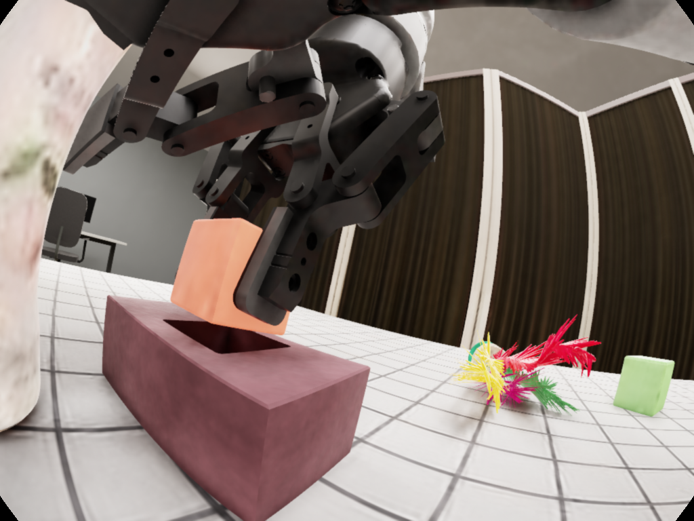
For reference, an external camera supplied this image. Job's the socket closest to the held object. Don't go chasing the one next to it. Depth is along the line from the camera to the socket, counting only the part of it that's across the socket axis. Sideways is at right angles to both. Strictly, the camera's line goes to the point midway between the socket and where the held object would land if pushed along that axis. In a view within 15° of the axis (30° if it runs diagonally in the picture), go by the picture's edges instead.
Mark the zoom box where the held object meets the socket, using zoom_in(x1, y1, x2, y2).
zoom_in(50, 160, 330, 440)
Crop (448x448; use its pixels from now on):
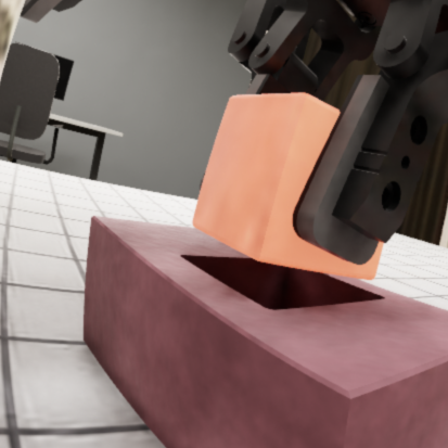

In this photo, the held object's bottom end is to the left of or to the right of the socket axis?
left

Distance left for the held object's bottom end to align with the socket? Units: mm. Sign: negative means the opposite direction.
-1

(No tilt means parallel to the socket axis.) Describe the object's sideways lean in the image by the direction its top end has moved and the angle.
Right, 4°

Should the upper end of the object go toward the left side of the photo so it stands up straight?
Yes

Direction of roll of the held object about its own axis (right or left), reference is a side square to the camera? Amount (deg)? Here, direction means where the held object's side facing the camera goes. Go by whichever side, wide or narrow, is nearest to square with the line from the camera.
right, 36°

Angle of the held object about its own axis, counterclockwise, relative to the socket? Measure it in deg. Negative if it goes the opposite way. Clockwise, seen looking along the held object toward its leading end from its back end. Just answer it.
-7

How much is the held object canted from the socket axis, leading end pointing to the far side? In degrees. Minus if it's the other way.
-5

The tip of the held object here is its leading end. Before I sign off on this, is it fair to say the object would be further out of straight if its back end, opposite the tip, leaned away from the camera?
Yes

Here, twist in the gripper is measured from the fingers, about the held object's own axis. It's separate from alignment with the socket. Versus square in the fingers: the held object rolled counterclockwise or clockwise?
clockwise

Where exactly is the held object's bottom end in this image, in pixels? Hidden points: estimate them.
[279, 254]

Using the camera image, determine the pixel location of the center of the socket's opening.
[281, 278]

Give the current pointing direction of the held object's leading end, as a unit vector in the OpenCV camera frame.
[-0.23, 0.95, -0.20]

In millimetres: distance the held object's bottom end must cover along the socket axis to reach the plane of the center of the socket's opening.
6 mm

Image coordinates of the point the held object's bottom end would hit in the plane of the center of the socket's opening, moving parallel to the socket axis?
[275, 278]

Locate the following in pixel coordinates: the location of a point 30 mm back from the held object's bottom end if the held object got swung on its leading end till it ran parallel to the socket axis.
[303, 134]
